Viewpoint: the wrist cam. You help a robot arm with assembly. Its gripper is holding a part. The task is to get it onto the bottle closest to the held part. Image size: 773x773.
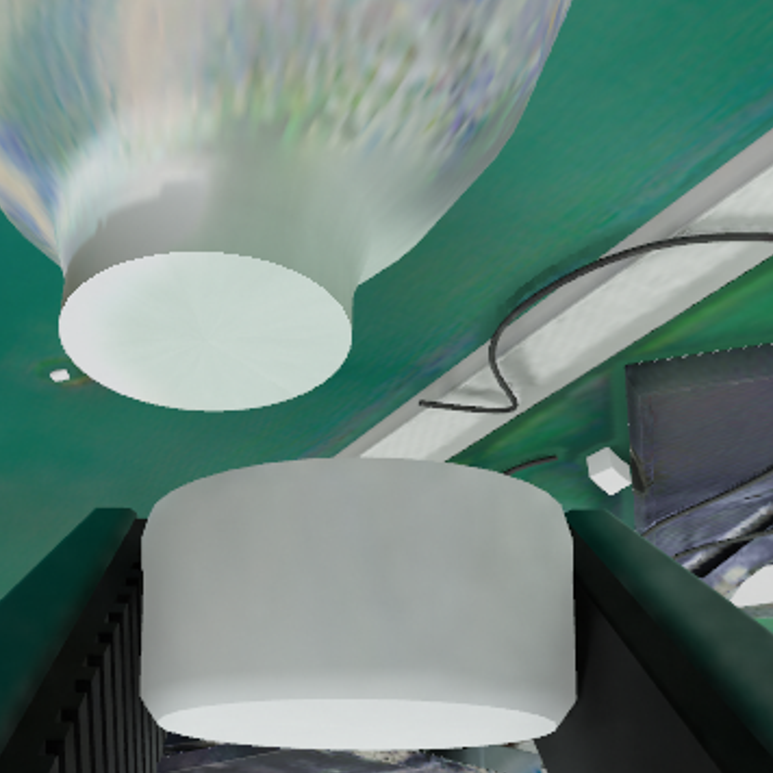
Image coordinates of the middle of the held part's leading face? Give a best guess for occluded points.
(353, 528)
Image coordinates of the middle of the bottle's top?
(205, 340)
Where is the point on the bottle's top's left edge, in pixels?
(59, 339)
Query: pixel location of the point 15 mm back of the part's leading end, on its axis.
(354, 703)
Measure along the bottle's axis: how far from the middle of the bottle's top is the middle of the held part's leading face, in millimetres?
25.5 mm
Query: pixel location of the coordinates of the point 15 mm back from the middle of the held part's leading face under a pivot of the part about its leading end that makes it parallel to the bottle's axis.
(357, 700)
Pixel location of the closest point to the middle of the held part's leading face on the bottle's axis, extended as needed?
(197, 571)
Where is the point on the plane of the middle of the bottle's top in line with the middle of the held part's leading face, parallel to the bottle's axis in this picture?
(348, 279)
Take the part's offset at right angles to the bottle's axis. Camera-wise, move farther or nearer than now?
Farther
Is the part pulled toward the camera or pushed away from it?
pulled
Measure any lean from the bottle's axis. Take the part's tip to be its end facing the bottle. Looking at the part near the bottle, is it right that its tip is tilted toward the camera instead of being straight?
Yes
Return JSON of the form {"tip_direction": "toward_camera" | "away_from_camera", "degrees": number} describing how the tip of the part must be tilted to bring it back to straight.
{"tip_direction": "away_from_camera", "degrees": 6.1}
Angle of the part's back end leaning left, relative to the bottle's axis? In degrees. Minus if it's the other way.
0.5
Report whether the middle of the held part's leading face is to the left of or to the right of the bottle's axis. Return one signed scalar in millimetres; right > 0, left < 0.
14.0
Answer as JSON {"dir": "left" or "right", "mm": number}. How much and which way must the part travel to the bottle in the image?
{"dir": "left", "mm": 14.0}
